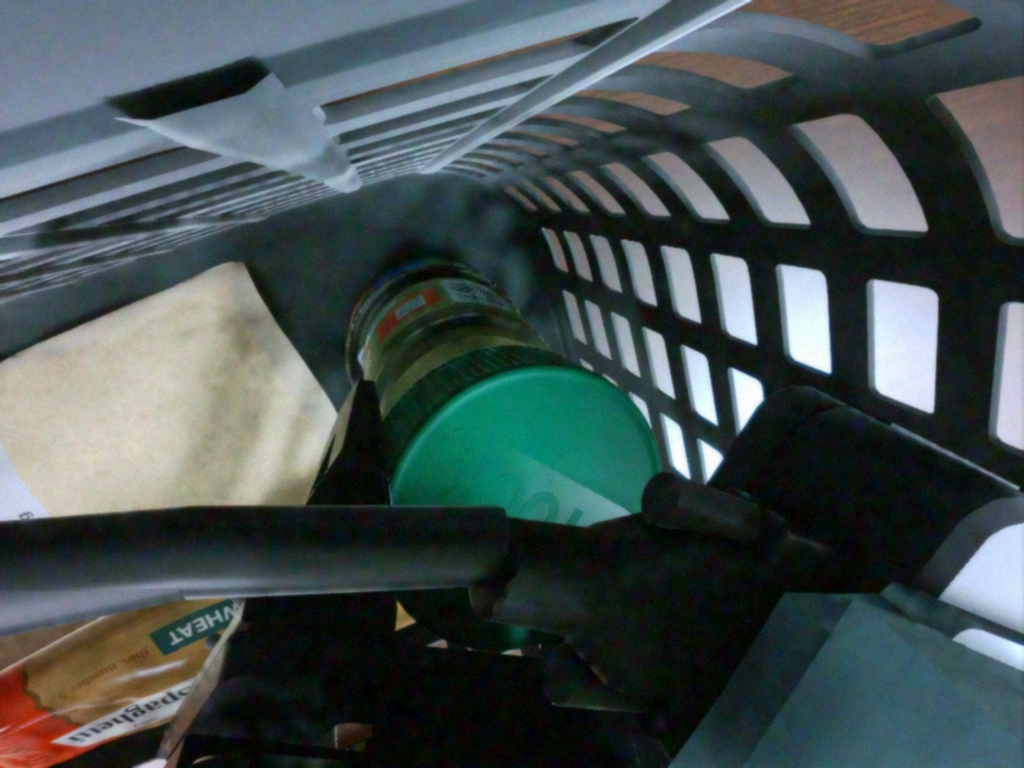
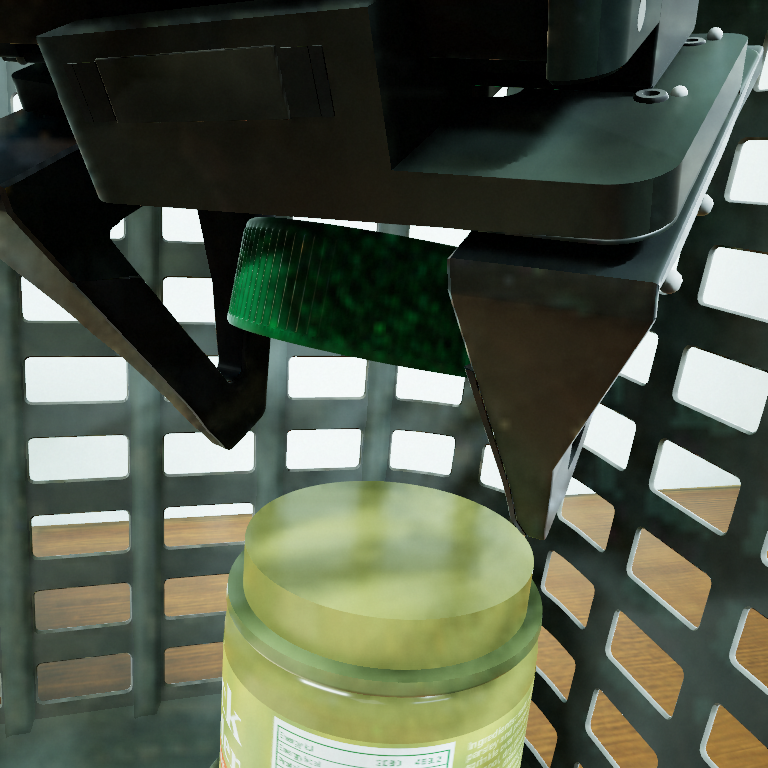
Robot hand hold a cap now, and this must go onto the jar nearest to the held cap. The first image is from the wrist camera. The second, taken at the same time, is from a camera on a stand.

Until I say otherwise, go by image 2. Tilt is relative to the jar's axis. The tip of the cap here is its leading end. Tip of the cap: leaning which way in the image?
Left
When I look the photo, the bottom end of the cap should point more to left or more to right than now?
right
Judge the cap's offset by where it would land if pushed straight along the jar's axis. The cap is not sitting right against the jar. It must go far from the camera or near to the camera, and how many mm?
Near to the camera, by 5 mm.
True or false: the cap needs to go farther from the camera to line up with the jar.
False
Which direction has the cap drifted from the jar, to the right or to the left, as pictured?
It has drifted to the left.
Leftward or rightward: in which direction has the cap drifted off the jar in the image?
Leftward
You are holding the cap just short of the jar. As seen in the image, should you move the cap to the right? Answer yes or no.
Yes
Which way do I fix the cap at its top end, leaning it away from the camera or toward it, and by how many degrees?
Toward the camera, 9°
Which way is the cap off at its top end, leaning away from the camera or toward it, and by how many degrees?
Away from the camera, 9°
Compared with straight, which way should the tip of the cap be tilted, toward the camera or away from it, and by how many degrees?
Away from the camera, 9°
